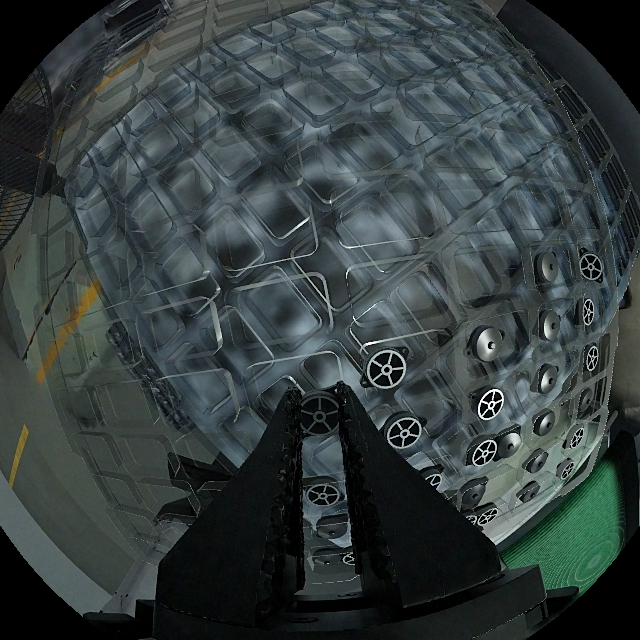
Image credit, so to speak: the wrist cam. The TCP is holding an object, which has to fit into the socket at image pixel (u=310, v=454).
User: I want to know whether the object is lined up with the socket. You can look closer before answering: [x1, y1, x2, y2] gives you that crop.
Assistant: [190, 280, 450, 540]
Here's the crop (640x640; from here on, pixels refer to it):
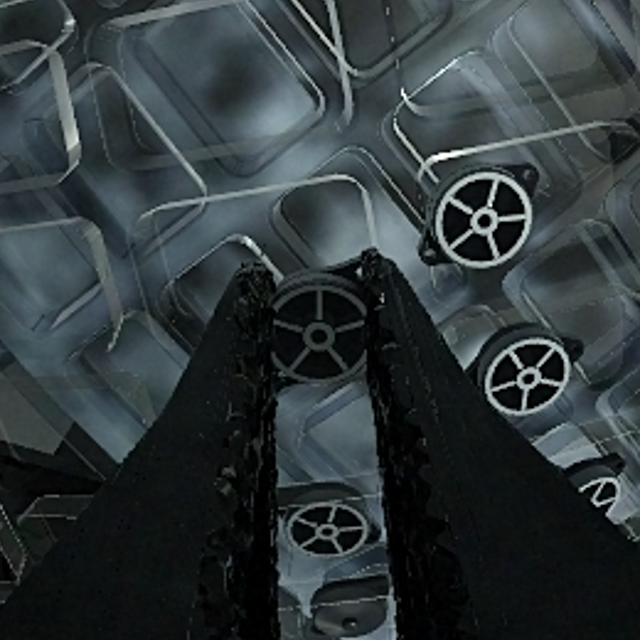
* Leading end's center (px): (319, 321)
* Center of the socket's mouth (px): (296, 429)
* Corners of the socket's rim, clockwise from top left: (170, 383), (398, 350), (416, 464), (206, 491)
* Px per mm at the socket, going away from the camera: 4.2
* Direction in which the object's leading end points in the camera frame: [0.00, -0.02, 1.00]
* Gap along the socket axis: 4.4 mm
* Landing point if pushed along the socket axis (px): (319, 311)
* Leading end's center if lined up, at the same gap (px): (295, 442)

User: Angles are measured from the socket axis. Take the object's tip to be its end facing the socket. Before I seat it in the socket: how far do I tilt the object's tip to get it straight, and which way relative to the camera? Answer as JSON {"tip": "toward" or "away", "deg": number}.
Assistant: {"tip": "toward", "deg": 4}

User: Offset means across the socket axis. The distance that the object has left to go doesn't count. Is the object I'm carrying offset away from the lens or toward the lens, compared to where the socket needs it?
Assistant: It's offset toward the lens.
